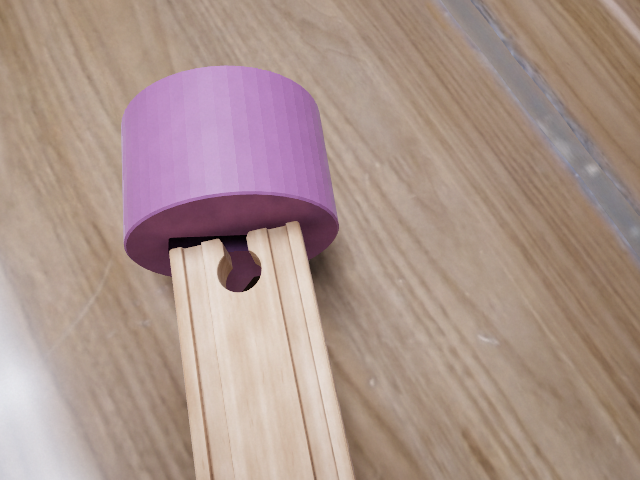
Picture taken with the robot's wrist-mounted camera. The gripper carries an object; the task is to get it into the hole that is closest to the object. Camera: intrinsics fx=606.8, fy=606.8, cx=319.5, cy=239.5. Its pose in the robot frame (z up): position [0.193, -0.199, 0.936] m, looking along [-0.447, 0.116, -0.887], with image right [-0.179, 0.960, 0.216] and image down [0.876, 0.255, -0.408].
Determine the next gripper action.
Swing the object's tail end 3.5° left, pivoting on its leading end. Twist it 18.0° clockwise, as seen from its tail end. Shift the object 0.8 mm left and 5.2 mm to the far side. Then slide it straight in.
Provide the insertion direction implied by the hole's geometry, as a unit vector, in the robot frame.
[-0.95, -0.33, 0.00]
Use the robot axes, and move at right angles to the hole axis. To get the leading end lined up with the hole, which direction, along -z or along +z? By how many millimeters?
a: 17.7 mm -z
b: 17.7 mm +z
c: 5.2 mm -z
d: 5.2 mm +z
c
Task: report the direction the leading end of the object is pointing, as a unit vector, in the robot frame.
[-0.92, -0.38, -0.03]
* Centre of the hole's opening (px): (234, 243)
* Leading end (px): (237, 241)
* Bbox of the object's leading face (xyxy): [167, 218, 302, 262]
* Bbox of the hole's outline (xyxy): [168, 232, 301, 254]
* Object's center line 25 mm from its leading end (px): (250, 320)
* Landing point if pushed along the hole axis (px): (236, 236)
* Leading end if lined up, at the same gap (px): (235, 248)
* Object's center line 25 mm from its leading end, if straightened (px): (245, 322)
